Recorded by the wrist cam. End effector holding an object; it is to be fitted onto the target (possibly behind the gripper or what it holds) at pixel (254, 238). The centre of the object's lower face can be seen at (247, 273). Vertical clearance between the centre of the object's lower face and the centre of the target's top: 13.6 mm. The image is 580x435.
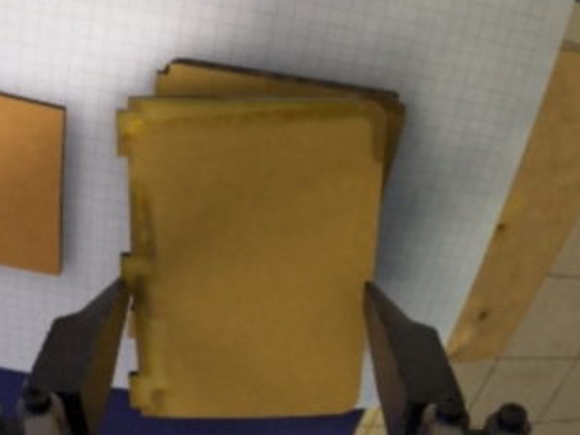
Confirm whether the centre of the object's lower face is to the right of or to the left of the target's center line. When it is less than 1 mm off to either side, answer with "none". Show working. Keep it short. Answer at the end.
Leading end at (247, 273), target at (254, 238)
Gap along the axis ≈ 13.6 mm
Pushed straight on, it lands at (245, 248)
Its miss has a component of 10.0 px to the left
Scale that way ≈ 3.22 px/mm
Offset = 10.0 / 3.22 = 3.1 mm
So: left

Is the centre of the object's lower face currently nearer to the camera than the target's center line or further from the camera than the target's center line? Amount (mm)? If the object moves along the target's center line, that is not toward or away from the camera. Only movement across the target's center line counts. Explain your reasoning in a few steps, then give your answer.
Leading end at (247, 273), target at (254, 238)
Gap along the axis ≈ 13.6 mm
Pushed straight on, it lands at (245, 248)
Its miss has a component of 8.6 px further from the camera
Scale that way ≈ 2.67 px/mm
Offset = 8.6 / 2.67 = 3.2 mm
So: further, 3.2 mm

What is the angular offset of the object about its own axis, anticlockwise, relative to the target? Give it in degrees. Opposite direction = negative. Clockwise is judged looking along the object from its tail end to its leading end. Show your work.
Across its leading end, its midline runs from (122, 269) to (370, 272)
Matched to the target, that would run from (122, 253) to (367, 288)
So it's rolled about 8° anticlockwise
So: 8

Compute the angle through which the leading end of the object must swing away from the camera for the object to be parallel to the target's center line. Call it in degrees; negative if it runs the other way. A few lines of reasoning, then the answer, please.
If it were straight, the object would be seen about 36° from end-on
It's seen about 26° from end-on
Its tail end leans 36 - 26 = 10° nearer to the camera, so its leading end points further from the camera
So: -10
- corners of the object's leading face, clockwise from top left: (117, 91), (385, 100), (355, 409), (132, 409)
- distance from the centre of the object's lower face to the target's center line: 4.5 mm
